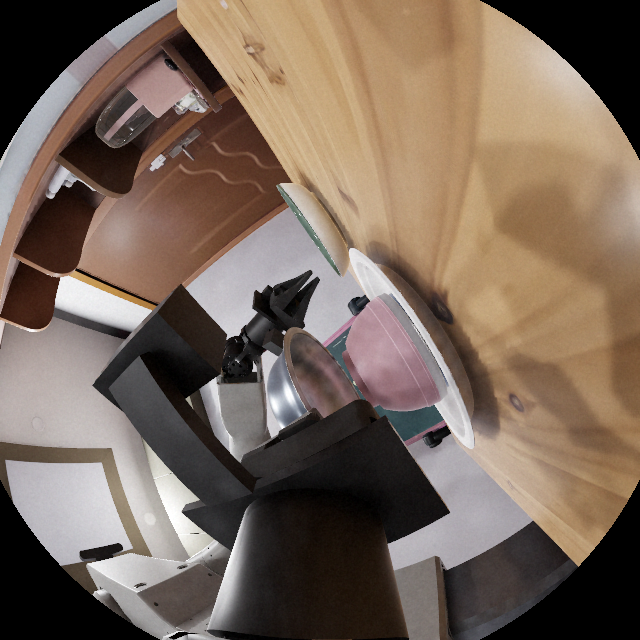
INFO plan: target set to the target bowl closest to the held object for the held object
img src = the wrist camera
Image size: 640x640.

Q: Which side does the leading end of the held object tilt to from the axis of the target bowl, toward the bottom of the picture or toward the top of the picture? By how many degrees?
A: 1.3° up
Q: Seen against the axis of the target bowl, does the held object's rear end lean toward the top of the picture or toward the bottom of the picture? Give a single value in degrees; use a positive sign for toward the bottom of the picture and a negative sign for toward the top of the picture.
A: 1.3
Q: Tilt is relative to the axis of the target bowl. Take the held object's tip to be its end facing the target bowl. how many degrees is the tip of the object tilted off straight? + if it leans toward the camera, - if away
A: +4.8°
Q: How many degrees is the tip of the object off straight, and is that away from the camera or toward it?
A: 4.8°, toward the camera
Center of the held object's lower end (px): (335, 389)
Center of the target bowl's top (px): (358, 379)
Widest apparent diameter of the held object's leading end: 151 px
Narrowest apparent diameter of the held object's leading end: 51 px
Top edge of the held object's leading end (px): (298, 326)
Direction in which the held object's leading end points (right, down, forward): [0.80, -0.56, -0.21]
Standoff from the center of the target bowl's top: 0.0250 m
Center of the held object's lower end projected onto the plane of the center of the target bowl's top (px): (356, 377)
